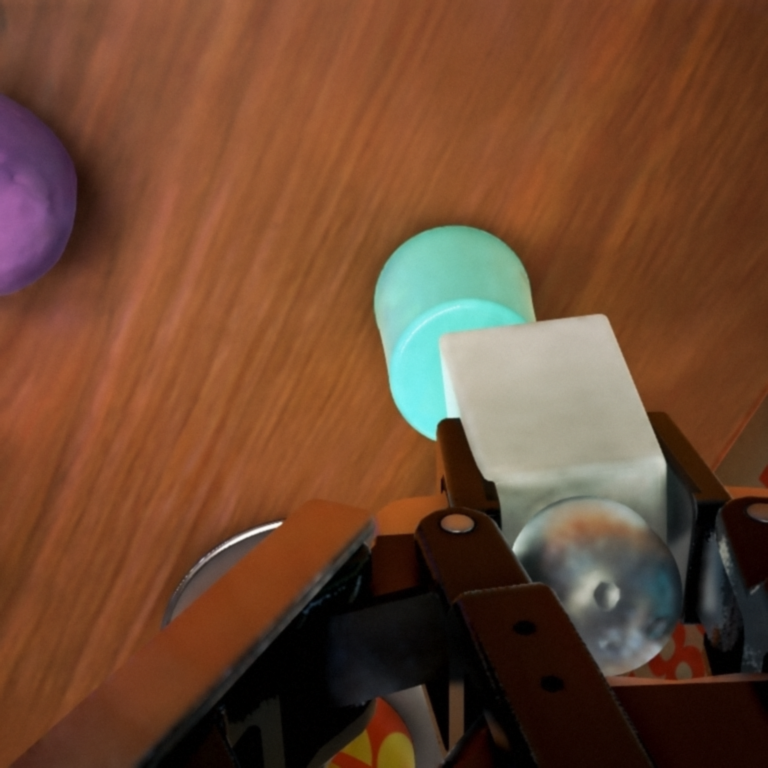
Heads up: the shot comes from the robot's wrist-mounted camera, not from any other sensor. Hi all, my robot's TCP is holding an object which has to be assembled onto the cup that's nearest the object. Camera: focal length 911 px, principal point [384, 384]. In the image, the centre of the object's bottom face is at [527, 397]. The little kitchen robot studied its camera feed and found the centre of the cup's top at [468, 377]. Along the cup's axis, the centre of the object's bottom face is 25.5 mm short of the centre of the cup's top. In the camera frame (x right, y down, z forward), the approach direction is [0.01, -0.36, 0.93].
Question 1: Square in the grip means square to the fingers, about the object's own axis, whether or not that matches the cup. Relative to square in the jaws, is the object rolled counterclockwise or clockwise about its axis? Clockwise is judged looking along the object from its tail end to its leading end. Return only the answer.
Counterclockwise
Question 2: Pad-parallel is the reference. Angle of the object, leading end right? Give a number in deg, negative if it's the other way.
0
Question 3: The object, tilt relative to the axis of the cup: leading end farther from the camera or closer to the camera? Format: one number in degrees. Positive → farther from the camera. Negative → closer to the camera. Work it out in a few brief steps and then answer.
If it were straight, the object would be seen about 23° from end-on
It's seen about 27° from end-on
Its tail end leans 27 - 23 = 4° farther from the camera, so its leading end points closer to the camera
=> -4
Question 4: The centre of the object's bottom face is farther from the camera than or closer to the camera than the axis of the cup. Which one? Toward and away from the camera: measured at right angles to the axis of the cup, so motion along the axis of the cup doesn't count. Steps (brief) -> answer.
Leading end at [527, 397], cup at [468, 377]
Gap along the axis ≈ 25.5 mm
Pushed straight on, it lands at [512, 358]
Its miss has a component of 5.7 px closer to the camera
Scale that way ≈ 3.84 px/mm
Offset = 5.7 / 3.84 = 1.5 mm
=> Closer
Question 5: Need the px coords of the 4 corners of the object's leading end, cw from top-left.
[437, 332], [606, 311], [611, 458], [454, 476]
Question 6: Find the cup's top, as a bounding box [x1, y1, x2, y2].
[391, 302, 546, 447]
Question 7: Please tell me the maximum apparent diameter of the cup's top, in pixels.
156 px
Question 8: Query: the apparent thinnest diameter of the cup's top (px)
144 px
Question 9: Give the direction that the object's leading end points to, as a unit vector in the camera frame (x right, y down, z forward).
[0.00, -0.41, 0.91]
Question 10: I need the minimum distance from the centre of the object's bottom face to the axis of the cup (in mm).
11.6 mm
